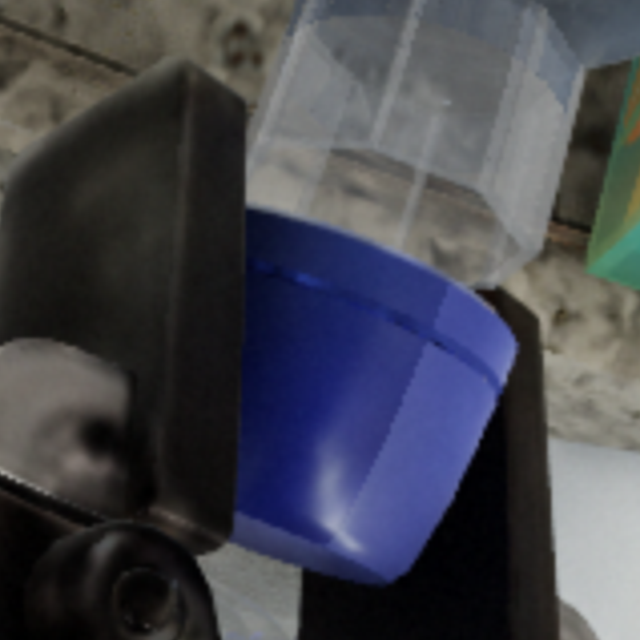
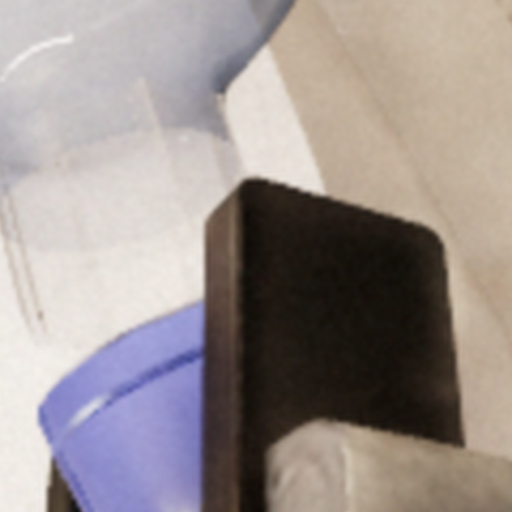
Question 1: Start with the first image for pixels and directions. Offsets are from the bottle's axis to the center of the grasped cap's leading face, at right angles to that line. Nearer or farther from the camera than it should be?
farther
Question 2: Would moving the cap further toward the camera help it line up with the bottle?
Yes
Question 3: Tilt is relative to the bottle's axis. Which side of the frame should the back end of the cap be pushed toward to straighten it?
Right
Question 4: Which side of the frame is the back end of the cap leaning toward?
Left
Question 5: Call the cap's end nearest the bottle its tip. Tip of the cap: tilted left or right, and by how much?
Right by 2°
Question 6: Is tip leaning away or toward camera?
toward
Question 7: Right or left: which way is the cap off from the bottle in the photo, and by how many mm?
Left, 2.3 mm
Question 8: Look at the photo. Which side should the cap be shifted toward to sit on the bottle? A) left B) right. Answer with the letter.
B
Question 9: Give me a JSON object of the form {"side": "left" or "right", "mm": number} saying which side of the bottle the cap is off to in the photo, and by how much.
{"side": "left", "mm": 2.3}
